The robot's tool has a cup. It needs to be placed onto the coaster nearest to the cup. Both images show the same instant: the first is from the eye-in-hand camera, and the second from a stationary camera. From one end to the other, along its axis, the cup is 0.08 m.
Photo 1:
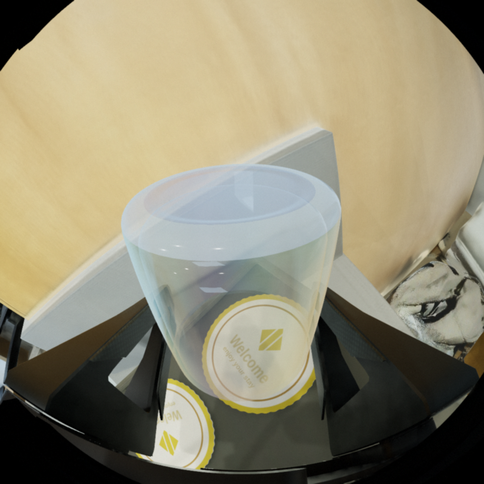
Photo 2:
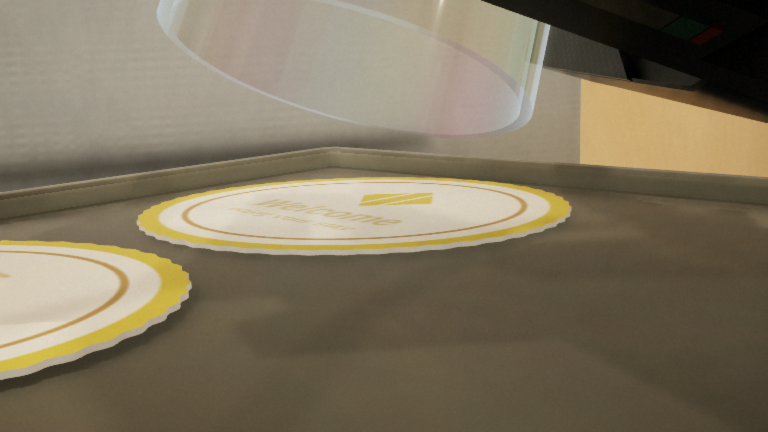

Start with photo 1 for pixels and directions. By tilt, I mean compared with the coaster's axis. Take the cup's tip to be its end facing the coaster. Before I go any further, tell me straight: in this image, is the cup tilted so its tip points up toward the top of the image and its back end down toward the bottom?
No
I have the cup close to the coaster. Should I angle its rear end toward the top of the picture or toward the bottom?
Bottom
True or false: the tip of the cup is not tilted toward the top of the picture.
True
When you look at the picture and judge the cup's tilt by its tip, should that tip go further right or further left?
The tip should go further right.
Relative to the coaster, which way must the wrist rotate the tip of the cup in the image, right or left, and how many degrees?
Right, 18 degrees
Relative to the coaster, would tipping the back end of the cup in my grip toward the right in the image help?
No
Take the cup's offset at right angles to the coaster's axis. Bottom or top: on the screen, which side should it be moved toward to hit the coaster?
bottom
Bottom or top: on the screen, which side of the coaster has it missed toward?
top
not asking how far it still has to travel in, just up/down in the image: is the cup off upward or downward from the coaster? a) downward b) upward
b
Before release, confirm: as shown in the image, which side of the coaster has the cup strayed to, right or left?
Left
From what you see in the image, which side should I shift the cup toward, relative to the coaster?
The right
